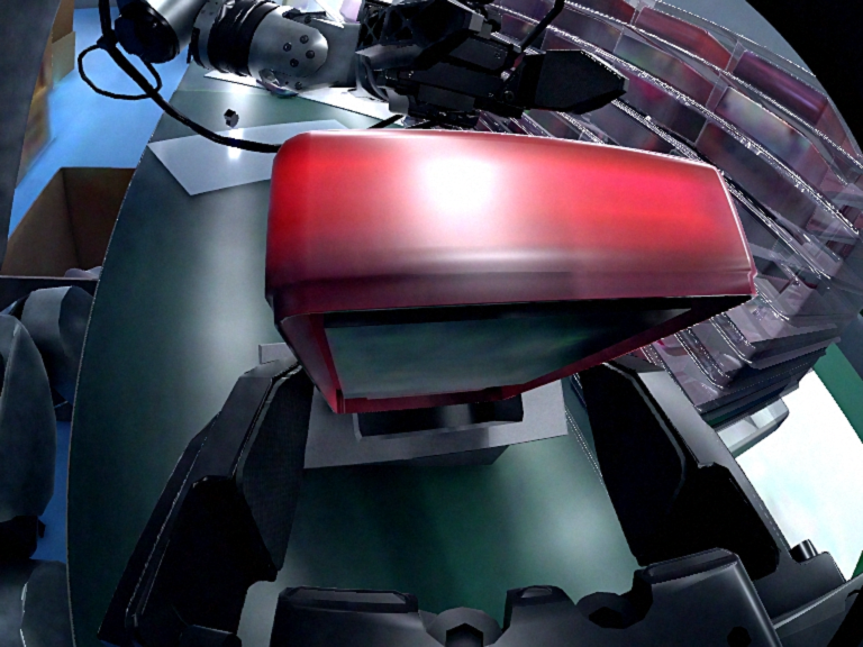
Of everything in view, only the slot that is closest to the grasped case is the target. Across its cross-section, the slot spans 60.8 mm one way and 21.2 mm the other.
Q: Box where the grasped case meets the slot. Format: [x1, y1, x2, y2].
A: [140, 100, 590, 550]
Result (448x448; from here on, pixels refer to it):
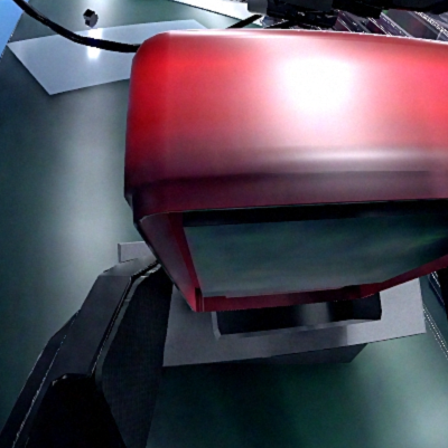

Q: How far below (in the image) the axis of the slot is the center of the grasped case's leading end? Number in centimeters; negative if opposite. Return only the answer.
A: -0.76

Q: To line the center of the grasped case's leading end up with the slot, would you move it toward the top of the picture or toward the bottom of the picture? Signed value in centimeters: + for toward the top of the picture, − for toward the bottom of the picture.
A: -0.76

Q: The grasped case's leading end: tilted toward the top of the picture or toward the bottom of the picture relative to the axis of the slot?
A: Down

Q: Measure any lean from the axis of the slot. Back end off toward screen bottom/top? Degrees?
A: Toward screen top, 4.0°

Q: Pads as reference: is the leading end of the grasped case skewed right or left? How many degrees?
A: Left, 7.3°

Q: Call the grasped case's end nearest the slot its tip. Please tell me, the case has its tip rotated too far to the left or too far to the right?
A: Too far to the left.

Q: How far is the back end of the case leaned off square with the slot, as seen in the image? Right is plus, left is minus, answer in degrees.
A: 2.3°
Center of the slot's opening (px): (297, 301)
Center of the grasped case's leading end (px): (276, 278)
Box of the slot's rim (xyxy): [208, 262, 383, 340]
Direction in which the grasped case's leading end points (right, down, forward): [-0.16, 0.27, 0.95]
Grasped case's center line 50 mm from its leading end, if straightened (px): (296, 261)
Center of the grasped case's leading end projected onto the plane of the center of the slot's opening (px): (275, 279)
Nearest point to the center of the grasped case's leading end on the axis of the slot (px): (299, 301)
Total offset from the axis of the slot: 1.09 cm
